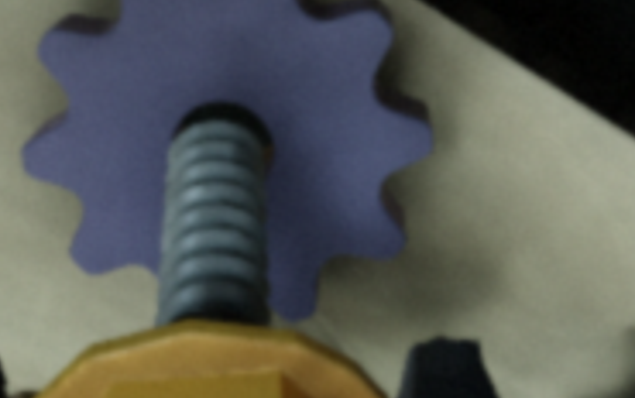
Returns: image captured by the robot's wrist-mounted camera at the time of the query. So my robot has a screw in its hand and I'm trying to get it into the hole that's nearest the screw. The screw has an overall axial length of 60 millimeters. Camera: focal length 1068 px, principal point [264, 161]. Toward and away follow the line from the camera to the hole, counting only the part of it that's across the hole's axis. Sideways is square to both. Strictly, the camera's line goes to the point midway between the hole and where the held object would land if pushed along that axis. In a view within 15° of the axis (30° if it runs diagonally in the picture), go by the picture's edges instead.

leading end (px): [220, 149]
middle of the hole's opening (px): [222, 151]
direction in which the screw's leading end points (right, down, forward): [-0.03, -0.60, 0.80]
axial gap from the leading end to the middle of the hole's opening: 4.0 mm
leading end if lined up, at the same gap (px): [218, 162]
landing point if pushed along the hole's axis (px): [224, 139]
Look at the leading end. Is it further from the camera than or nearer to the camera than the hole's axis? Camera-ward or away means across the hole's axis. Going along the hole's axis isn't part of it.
nearer
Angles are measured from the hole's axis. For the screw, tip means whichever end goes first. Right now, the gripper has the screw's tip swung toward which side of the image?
Left
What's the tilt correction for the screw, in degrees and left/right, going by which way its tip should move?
12° right
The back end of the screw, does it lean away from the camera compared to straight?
Yes
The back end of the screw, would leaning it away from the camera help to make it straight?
No
